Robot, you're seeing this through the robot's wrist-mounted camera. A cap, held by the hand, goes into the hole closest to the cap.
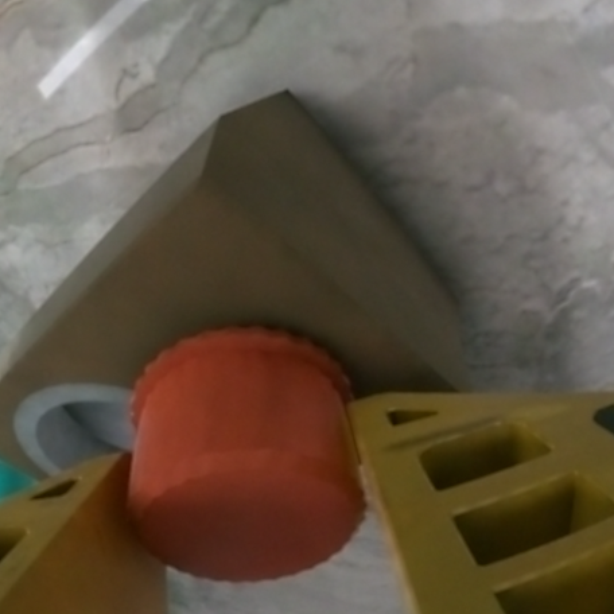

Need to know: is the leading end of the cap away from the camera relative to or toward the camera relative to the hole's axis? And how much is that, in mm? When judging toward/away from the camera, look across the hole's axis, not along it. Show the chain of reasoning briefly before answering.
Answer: Leading end at (242, 414), hole at (123, 458)
Gap along the axis ≈ 4.3 mm
Pushed straight in, it lands at (244, 392)
Its miss has a component of 88.0 px toward the camera
Scale that way ≈ 3.2 px/mm
Offset = 88.0 / 3.2 = 27.5 mm
Answer: Toward, 27.5 mm

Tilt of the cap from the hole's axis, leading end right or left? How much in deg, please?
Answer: Left, 6°

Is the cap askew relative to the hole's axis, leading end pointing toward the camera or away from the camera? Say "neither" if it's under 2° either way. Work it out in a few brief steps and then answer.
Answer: If it were straight, the cap would be seen about 54° from end-on
It's seen about 46° from end-on
Its back end leans 54 - 46 = 8° toward the camera, so its leading end points away from the camera
Answer: Away

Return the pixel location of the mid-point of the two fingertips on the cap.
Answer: (246, 439)

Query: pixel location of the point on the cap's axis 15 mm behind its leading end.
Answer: (246, 496)

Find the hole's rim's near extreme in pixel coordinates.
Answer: (127, 404)

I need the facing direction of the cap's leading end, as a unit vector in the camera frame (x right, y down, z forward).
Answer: [-0.01, -0.51, 0.86]

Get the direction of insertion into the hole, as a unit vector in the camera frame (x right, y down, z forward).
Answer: [0.11, -0.62, 0.78]

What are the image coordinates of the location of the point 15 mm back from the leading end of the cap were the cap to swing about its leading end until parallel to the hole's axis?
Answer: (231, 503)

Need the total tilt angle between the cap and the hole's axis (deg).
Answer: 11°
